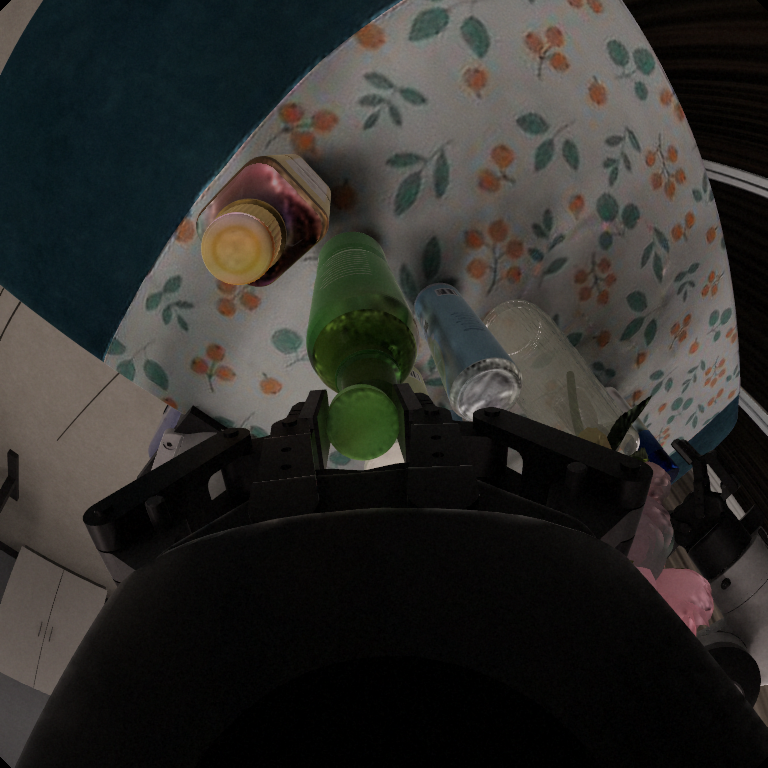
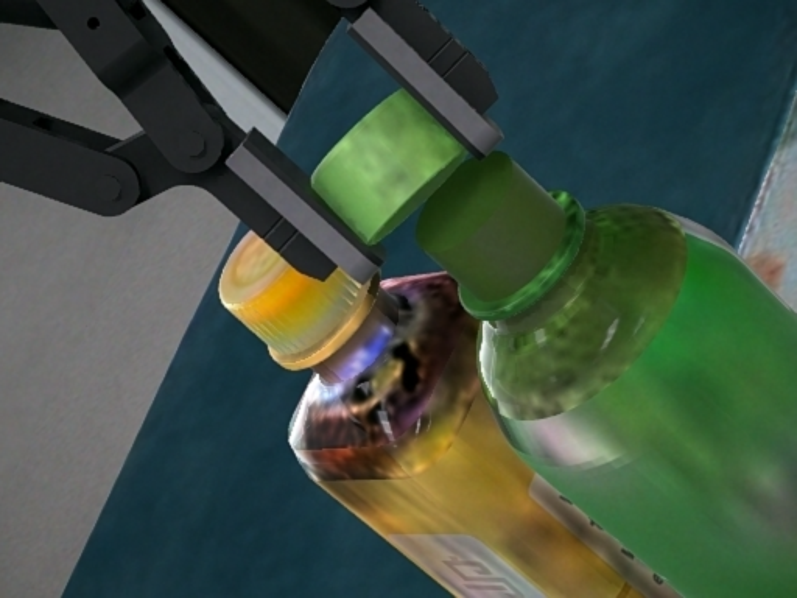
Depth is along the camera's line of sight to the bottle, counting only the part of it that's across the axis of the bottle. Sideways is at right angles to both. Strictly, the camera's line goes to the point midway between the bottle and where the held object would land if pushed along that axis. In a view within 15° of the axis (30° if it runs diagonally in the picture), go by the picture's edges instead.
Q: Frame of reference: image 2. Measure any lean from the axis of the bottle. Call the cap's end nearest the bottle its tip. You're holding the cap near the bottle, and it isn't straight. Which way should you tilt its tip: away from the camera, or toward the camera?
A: away
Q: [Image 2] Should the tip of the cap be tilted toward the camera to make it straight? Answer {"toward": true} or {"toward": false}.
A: {"toward": false}
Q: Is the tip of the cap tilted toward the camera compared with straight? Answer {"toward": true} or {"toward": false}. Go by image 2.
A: {"toward": true}
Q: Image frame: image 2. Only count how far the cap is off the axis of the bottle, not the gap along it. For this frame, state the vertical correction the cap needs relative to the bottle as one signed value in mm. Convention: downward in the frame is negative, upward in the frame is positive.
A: +5 mm
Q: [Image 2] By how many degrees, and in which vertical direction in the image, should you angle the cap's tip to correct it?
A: 3° up
